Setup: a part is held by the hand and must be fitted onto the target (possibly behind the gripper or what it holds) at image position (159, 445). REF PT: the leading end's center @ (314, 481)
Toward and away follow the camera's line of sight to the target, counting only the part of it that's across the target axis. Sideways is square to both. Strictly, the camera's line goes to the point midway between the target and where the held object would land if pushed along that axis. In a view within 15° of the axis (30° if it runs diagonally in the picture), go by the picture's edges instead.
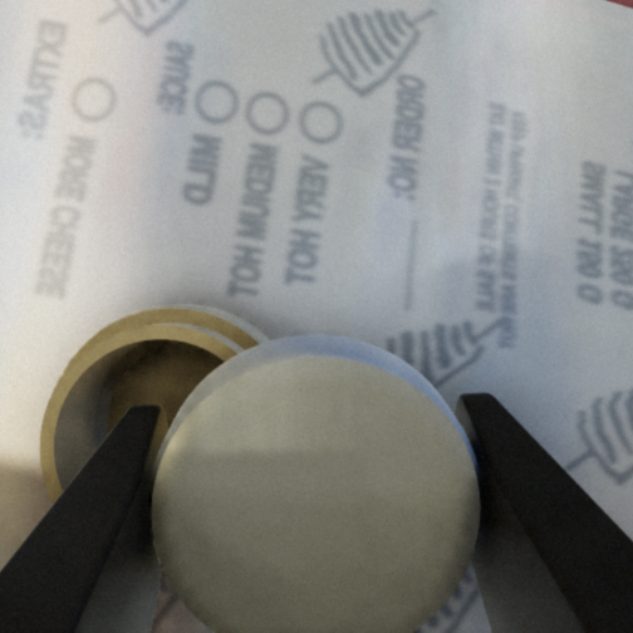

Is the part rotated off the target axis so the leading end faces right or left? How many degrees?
Left, 7°
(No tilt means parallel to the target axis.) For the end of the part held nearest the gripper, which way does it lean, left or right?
right
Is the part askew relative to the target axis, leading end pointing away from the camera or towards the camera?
Towards
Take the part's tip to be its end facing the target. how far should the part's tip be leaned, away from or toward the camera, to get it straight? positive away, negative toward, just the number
+9°
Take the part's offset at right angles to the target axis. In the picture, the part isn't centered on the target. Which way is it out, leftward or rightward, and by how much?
Rightward, 20.7 mm
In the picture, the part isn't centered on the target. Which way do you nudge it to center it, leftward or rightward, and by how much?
Leftward, 20.7 mm
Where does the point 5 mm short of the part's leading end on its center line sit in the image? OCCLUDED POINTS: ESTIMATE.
(315, 502)
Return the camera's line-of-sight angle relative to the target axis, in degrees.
20°
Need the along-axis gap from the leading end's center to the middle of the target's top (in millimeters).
5.7 mm
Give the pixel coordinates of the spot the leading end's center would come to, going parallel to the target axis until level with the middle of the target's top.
(314, 469)
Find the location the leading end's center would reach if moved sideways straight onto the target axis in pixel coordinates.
(147, 457)
